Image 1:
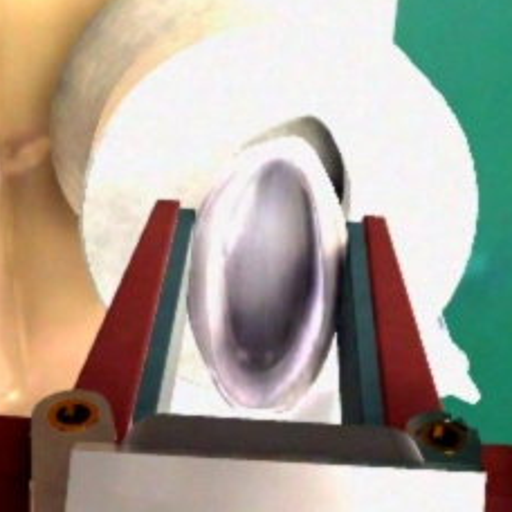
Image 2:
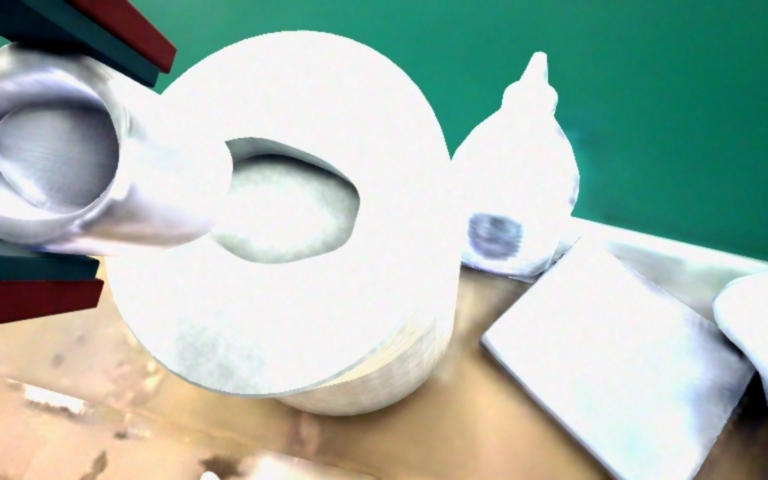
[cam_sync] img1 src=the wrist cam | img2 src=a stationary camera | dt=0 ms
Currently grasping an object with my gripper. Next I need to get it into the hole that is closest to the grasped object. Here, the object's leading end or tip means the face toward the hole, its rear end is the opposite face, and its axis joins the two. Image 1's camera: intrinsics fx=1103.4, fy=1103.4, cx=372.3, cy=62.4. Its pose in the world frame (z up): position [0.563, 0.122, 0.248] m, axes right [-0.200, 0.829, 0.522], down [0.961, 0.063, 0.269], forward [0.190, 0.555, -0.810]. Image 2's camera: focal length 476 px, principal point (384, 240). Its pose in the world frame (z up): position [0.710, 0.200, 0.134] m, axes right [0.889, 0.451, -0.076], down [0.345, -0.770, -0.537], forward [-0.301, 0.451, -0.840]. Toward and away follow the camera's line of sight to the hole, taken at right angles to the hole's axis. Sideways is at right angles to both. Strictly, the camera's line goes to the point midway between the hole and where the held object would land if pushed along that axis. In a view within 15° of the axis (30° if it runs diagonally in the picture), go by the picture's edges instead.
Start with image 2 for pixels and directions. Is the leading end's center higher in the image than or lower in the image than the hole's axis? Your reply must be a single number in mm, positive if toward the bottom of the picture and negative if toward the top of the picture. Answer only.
7.8
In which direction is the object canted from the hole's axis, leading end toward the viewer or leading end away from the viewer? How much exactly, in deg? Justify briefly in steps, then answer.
If it were straight, the object would be seen about 47° from end-on
It's seen about 53° from end-on
Its rear end leans 53 - 47 = 6° away from the viewer, so its leading end points toward the viewer
=> toward, 6°
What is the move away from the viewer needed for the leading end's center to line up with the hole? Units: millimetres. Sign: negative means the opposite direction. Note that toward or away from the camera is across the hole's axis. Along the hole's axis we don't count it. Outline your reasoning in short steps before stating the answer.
Image 2: leading end at (119, 171), hole at (261, 199)
Image 1: leading end at (267, 255), hole at (284, 219)
Let g be the gap along the axis, d the offset away from image 2's camera, and s the offset downward in image 2
s ≈ 7.8 mm
In image 2 it looks 21.9 mm out along the axis: 0.55 g + 0.84 d - 0.05 s = 21.9
In image 1 it looks 5.9 mm out along the axis: 0.37 g - 0.82 d - 0.45 s = 5.9
Solving: g = 34.4 mm, d = 4.0 mm
=> -4.0
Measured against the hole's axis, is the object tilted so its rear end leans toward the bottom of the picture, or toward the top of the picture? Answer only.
down
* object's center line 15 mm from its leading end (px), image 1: (266, 280)
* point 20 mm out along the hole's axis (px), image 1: (293, 254)
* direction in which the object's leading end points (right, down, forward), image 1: [-0.08, -0.11, 0.99]
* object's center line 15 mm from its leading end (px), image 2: (23, 142)
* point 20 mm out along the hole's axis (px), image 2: (211, 169)
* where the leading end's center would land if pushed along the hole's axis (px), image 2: (231, 221)
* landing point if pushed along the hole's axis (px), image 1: (255, 194)
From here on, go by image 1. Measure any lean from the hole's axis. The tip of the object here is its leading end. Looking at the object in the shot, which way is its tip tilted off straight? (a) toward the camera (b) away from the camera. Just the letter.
b
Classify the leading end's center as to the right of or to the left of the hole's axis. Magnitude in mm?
left, 5.1 mm
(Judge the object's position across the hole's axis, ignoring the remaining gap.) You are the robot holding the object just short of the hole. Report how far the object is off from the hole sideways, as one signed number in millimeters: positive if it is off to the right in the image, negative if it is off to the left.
-5.1 mm
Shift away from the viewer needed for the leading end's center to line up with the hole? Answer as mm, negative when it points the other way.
7.3
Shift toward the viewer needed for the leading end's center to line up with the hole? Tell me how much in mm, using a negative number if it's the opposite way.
-7.3
